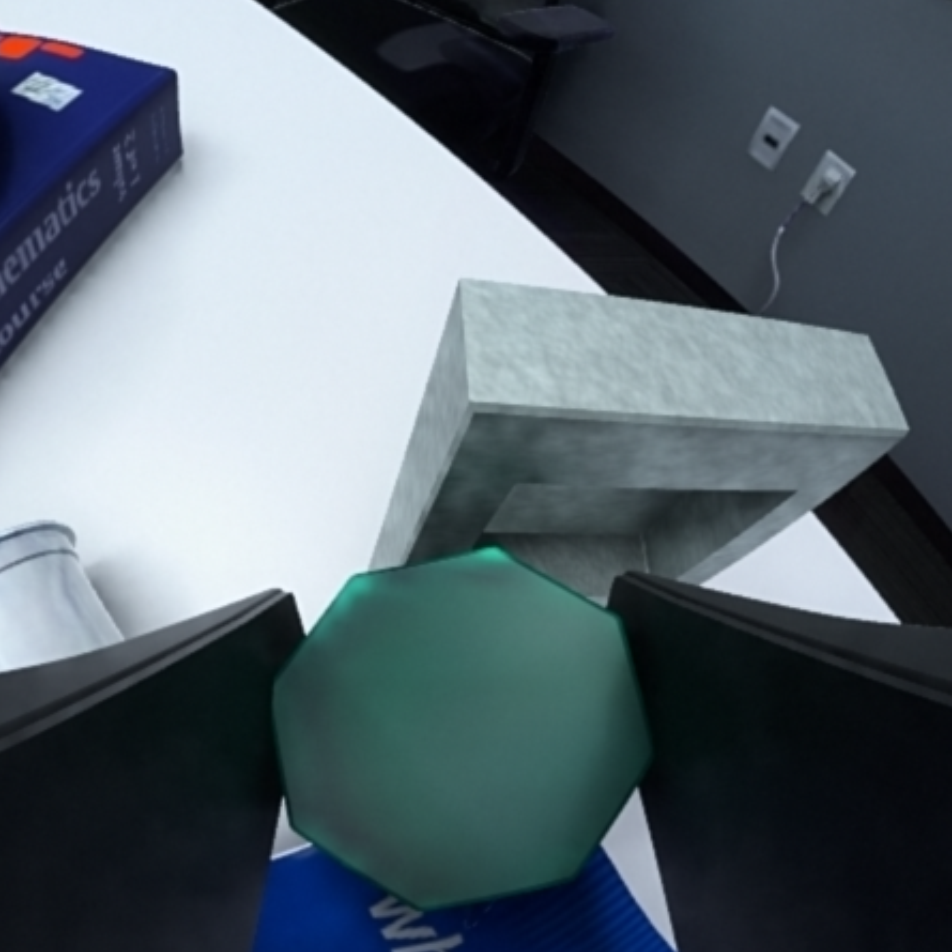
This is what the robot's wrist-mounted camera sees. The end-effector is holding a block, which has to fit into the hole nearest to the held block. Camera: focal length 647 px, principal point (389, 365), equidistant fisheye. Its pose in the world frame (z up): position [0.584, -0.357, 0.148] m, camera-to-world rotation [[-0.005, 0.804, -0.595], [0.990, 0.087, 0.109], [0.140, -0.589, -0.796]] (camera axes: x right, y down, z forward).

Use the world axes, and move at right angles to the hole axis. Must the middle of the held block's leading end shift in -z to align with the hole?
No
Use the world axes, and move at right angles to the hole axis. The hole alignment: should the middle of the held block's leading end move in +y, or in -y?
+y
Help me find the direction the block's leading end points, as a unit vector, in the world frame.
[-0.98, -0.18, 0.05]
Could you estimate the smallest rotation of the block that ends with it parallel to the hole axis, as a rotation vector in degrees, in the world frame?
[0, -3, -11]
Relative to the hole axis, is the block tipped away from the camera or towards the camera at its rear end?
Away
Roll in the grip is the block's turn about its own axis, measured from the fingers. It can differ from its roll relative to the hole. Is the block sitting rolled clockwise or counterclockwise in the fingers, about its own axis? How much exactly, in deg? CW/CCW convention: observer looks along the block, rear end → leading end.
2° counterclockwise
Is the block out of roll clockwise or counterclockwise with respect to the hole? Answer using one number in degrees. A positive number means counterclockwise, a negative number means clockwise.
14
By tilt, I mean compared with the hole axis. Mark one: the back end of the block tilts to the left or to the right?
right
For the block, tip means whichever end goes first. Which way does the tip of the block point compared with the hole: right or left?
Left
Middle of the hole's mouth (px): (603, 554)
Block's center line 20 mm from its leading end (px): (461, 738)
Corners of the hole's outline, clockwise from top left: (515, 483), (801, 488), (653, 594), (436, 596)
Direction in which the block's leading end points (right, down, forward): [-0.17, -0.83, 0.52]
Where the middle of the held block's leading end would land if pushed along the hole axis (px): (432, 566)
